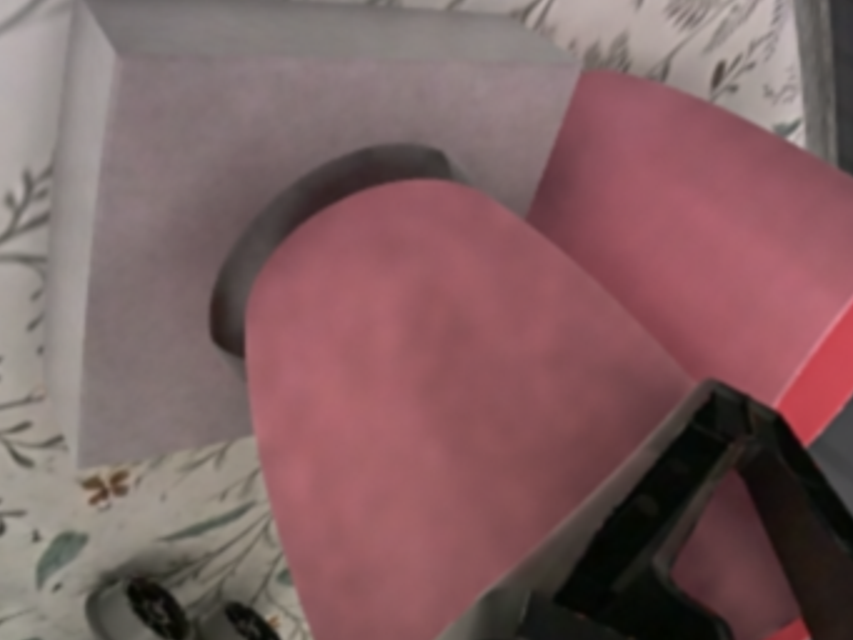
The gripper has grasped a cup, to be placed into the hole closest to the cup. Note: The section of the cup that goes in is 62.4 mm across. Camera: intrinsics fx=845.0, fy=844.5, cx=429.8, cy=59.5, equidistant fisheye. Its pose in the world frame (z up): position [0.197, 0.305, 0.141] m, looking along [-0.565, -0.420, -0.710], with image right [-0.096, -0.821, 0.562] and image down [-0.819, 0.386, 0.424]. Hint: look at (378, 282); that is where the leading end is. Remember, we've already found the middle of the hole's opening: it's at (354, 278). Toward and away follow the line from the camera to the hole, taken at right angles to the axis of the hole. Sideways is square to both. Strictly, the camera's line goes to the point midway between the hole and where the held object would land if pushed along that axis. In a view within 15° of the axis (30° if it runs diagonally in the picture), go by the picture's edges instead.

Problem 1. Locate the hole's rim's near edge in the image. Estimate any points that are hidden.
(280, 192)
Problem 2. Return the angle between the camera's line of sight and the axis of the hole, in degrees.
51 degrees
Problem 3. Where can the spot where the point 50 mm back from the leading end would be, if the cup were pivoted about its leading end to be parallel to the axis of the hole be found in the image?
(531, 448)
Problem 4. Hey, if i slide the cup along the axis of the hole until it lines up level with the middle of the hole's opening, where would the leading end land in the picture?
(367, 269)
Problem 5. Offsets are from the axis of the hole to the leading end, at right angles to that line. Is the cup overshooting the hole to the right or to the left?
right
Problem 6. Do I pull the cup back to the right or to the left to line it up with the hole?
left
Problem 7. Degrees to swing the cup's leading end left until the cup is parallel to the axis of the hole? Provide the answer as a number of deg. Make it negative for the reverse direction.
10
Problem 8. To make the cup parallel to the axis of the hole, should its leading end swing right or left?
Left
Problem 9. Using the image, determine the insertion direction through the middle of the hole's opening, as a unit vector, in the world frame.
[0.00, 0.00, -1.00]
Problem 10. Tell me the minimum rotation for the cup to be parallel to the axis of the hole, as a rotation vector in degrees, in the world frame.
[10, 1, 0]
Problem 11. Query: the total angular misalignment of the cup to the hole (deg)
10 degrees
